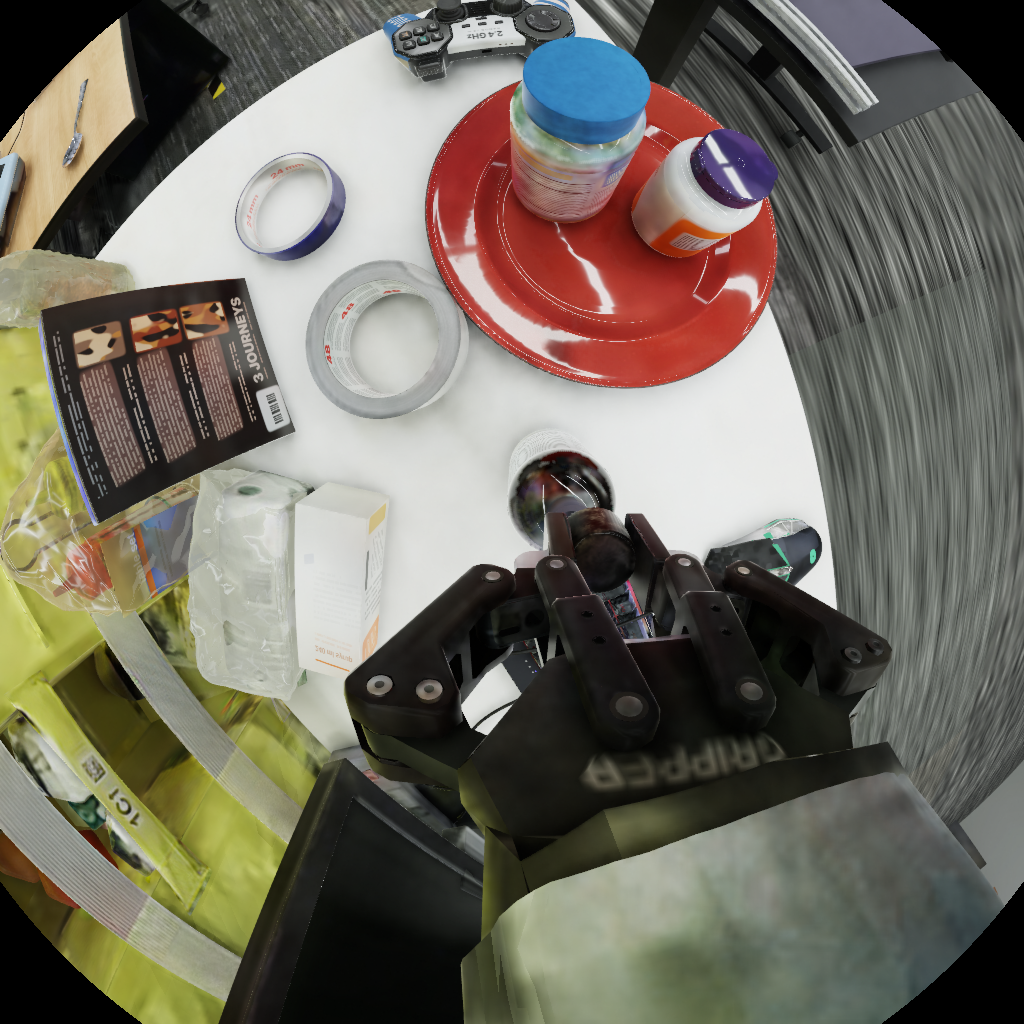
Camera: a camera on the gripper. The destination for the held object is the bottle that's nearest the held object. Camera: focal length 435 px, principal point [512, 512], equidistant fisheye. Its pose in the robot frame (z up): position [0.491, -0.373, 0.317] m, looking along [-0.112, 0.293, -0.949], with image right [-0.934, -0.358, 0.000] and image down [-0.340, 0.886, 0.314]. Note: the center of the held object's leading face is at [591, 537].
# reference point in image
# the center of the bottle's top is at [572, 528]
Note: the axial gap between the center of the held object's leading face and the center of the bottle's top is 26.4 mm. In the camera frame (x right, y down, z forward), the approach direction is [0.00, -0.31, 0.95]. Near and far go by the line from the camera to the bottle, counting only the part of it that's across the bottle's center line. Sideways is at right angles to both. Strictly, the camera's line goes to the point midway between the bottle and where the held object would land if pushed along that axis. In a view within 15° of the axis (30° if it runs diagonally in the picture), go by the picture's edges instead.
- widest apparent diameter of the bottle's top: 48 px
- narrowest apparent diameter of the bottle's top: 45 px
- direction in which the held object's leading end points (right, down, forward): [-0.01, -0.41, 0.91]
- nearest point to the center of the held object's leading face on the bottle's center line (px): [580, 551]
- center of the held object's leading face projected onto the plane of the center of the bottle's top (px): [581, 516]

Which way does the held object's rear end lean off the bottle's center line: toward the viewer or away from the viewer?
away

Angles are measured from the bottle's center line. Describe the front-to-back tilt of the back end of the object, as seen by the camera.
Leaning away from the camera

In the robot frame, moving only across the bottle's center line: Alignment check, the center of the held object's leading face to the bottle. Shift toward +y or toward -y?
+y

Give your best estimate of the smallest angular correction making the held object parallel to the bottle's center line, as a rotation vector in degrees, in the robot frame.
[5, 3, 0]

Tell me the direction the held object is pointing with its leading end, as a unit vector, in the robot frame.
[0.05, -0.09, -0.99]

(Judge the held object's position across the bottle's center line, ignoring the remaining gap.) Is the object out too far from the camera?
No

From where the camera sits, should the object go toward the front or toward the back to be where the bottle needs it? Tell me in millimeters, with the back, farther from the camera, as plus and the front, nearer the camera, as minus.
+3.6 mm
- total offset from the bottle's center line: 7.1 mm
